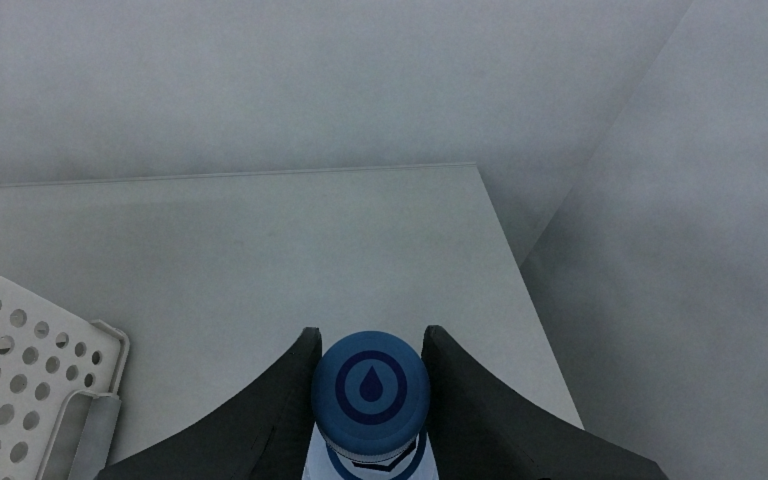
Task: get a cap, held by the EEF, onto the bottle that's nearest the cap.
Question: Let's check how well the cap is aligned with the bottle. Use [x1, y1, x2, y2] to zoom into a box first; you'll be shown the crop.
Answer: [250, 280, 450, 480]
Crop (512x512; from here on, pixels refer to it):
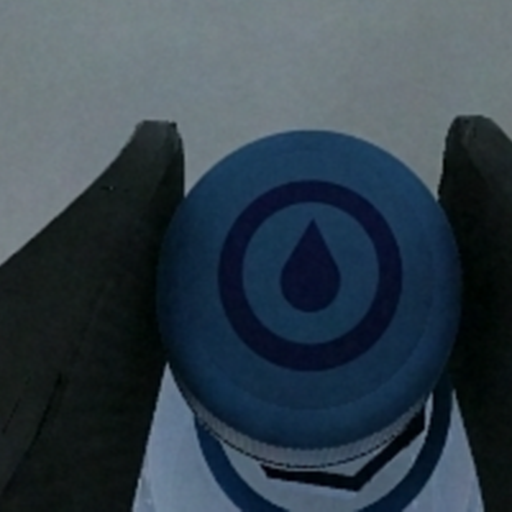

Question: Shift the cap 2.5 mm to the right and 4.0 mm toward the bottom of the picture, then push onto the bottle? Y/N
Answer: Yes. It's already straight, so go ahead.

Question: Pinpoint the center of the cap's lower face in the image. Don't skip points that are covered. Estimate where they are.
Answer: (307, 305)

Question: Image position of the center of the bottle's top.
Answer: (326, 365)

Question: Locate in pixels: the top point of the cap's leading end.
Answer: (310, 167)

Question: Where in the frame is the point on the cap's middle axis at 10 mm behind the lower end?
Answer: (309, 279)

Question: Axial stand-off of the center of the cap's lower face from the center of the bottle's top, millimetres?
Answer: Hard to tell from nearly end-on: probably 4 to 17 mm. A look from the side would help.

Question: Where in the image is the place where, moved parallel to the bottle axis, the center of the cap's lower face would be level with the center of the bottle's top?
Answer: (305, 327)

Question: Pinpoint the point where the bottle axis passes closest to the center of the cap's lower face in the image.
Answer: (330, 345)
